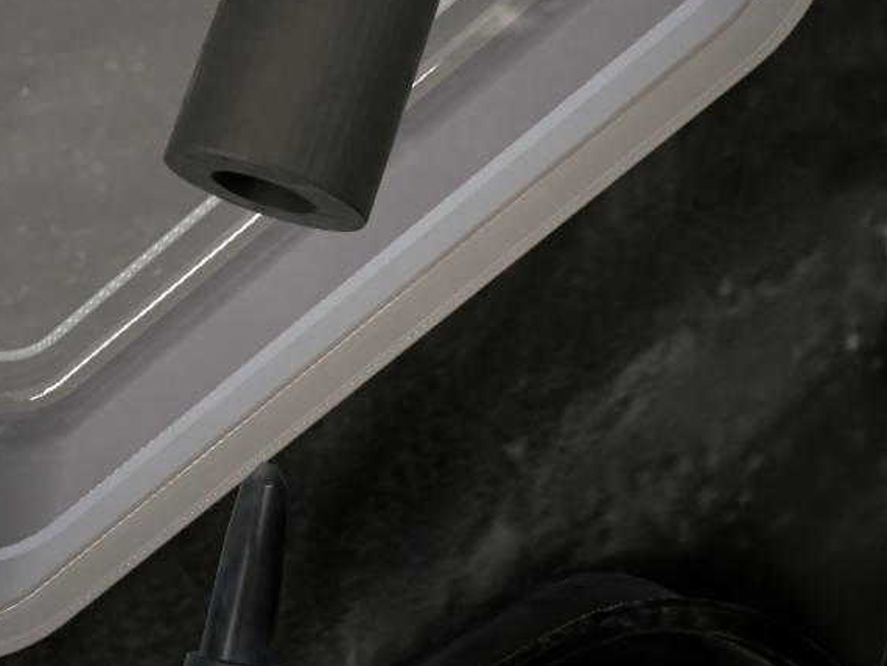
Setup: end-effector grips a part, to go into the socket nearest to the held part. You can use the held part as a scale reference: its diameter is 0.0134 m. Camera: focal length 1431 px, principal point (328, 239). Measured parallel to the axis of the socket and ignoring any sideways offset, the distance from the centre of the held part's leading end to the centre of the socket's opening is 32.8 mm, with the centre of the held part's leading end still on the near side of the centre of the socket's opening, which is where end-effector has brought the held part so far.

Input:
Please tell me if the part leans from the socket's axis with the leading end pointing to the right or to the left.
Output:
left
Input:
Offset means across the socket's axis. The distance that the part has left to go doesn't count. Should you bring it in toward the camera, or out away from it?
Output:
Out away from it
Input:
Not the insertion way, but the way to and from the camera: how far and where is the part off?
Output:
8.4 mm too close to the camera
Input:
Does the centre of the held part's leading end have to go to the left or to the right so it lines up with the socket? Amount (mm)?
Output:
left, 11.2 mm
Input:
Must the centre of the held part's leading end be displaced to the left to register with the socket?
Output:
yes
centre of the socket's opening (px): (263, 192)
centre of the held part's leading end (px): (268, 463)
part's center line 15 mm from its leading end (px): (247, 591)
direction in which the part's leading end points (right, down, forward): [0.16, -0.97, 0.20]
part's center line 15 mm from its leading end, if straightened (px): (228, 587)
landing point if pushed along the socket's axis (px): (353, 207)
